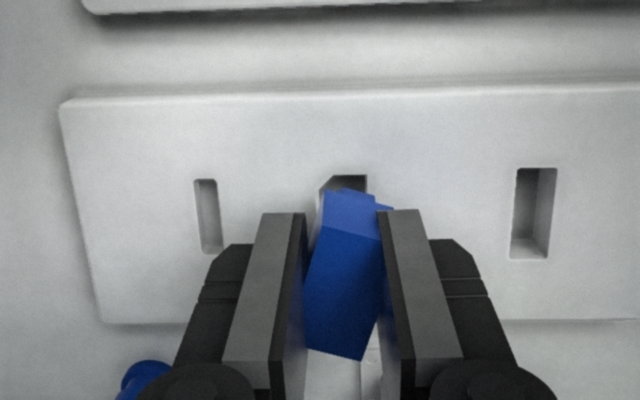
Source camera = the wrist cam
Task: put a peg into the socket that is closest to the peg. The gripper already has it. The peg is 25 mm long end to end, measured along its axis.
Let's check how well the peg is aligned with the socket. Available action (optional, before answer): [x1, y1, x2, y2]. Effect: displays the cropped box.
[240, 100, 460, 320]
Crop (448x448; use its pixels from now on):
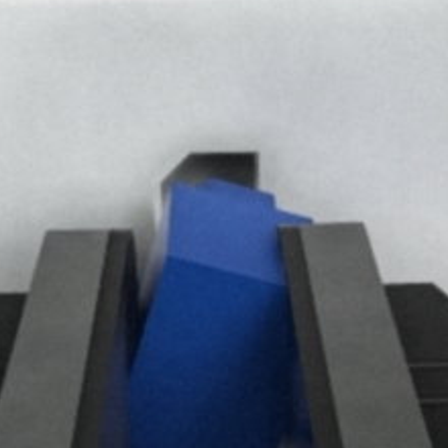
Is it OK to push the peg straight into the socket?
Yes. It's lined up and straight, so push it straight in.
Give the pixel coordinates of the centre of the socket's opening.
(207, 243)
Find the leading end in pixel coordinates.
(207, 262)
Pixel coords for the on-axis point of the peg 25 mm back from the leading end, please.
(208, 397)
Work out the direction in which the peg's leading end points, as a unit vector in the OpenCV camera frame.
[0.03, -0.36, 0.93]
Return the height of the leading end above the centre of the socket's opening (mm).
4.8 mm
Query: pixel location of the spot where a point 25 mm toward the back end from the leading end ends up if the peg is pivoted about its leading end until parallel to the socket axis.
(204, 401)
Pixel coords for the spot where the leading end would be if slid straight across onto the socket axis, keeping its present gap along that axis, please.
(206, 264)
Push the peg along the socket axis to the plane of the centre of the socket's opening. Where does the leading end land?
(207, 242)
